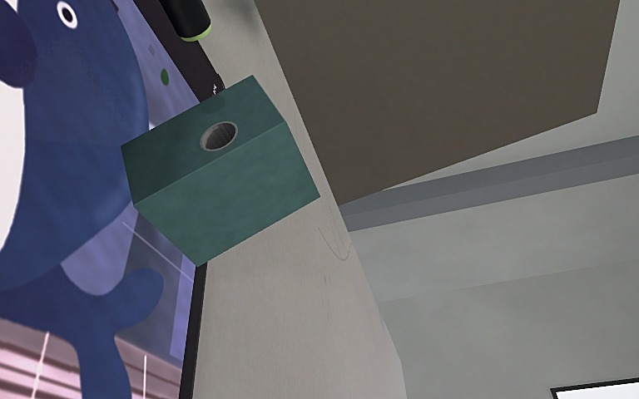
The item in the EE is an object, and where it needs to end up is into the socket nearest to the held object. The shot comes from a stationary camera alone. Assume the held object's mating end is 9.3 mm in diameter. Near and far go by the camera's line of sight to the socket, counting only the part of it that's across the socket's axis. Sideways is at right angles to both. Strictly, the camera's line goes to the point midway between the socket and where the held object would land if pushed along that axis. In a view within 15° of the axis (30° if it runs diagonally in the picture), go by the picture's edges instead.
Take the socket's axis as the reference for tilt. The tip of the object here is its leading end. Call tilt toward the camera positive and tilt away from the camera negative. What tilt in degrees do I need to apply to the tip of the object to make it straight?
+6°
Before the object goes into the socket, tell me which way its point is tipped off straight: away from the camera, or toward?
Away
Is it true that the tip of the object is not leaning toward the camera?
Yes
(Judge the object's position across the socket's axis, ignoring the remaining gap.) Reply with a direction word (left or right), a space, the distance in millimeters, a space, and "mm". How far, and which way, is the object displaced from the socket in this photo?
right 9.9 mm
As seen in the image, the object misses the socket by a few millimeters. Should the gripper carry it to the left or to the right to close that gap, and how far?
To the left, 9.9 mm
